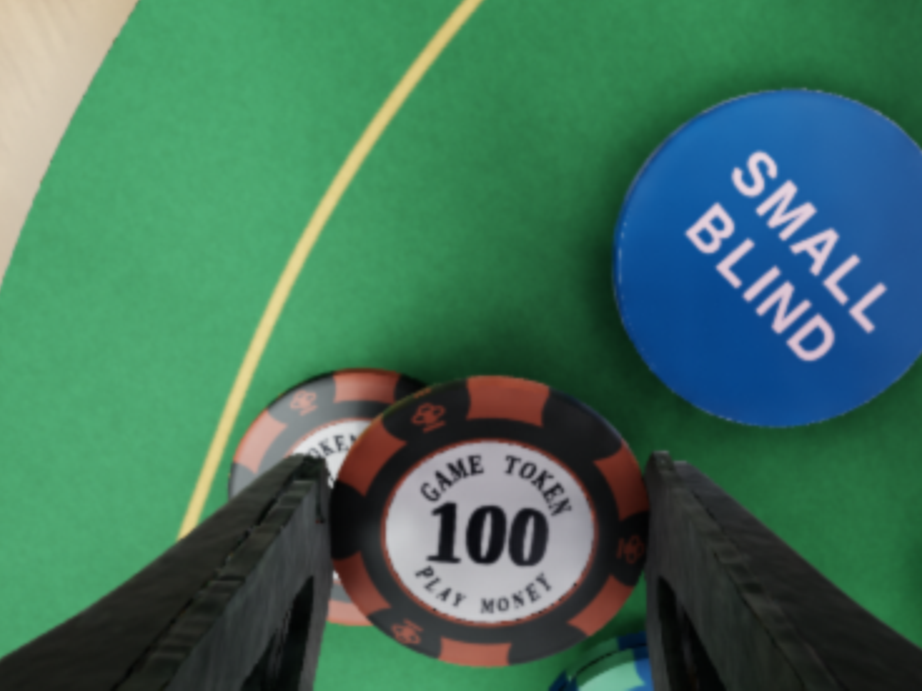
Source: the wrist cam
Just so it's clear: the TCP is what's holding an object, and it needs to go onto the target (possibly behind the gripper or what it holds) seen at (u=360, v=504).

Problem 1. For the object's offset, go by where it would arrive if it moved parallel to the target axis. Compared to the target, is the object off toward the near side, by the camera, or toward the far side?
Toward the near side, 10 mm.
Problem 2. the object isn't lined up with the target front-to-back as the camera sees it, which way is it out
forward, toward the camera
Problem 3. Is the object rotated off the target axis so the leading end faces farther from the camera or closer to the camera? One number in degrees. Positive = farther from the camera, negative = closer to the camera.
-6
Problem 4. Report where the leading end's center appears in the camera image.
x=490, y=518
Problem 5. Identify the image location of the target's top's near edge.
x=385, y=376
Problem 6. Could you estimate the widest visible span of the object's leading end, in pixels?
316
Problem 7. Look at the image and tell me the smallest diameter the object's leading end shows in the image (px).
274
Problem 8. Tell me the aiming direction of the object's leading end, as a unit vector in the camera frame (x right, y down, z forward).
[-0.01, -0.24, 0.97]
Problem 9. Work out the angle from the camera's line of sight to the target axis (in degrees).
31
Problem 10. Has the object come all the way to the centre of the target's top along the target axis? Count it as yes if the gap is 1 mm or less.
no
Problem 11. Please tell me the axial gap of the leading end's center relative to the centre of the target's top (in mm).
15
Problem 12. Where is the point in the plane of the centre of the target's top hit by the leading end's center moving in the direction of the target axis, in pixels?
x=491, y=461
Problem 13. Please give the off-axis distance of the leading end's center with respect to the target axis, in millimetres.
20
